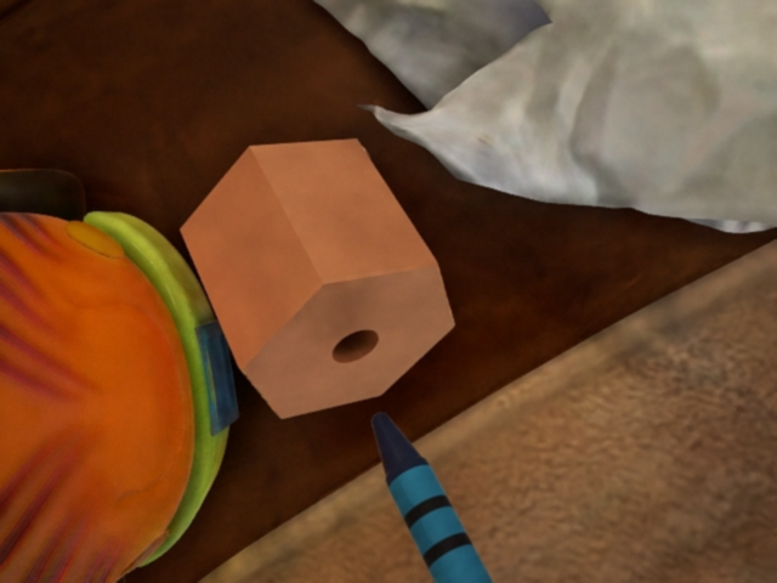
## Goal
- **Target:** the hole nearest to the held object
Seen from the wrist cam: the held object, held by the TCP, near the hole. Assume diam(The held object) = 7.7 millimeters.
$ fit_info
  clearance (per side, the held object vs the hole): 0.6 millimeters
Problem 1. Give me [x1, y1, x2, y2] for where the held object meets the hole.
[200, 253, 530, 583]
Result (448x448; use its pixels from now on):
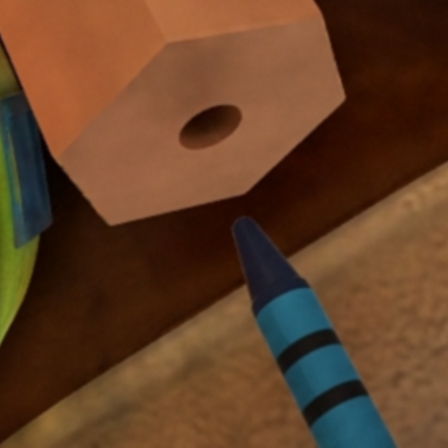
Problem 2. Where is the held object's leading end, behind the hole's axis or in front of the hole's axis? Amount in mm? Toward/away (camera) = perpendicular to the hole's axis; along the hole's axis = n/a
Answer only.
0.2 mm behind
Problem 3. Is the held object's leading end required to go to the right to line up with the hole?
yes
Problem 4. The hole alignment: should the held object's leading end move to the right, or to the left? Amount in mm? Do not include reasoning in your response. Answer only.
2.2 mm right
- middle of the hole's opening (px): (210, 127)
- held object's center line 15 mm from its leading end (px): (294, 325)
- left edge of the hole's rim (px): (179, 143)
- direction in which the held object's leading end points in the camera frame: [-0.43, -0.73, 0.53]
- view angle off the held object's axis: 65°
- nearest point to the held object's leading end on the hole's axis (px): (255, 211)
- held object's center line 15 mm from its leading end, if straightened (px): (294, 324)
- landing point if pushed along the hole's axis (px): (196, 136)
